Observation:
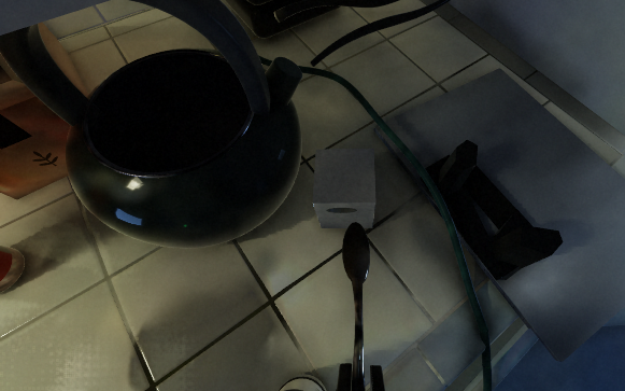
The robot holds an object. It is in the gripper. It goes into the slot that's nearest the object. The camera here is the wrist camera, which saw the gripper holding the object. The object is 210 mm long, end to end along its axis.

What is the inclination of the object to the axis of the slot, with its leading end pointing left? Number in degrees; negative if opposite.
1

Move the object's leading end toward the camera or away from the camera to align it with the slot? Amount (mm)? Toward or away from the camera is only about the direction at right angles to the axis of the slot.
Can't tell exactly from this view: probably between 1 mm toward and 10 mm away. A closer look or another angle would help.

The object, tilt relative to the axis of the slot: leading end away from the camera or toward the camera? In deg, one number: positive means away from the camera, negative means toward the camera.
18
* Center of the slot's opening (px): x=341, y=210
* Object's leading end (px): x=355, y=222
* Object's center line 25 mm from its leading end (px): x=356, y=246
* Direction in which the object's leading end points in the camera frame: [0.00, -0.71, 0.70]
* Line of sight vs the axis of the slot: 68°
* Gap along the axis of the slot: 13 mm
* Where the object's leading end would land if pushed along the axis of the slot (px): x=355, y=208
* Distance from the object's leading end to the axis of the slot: 13 mm
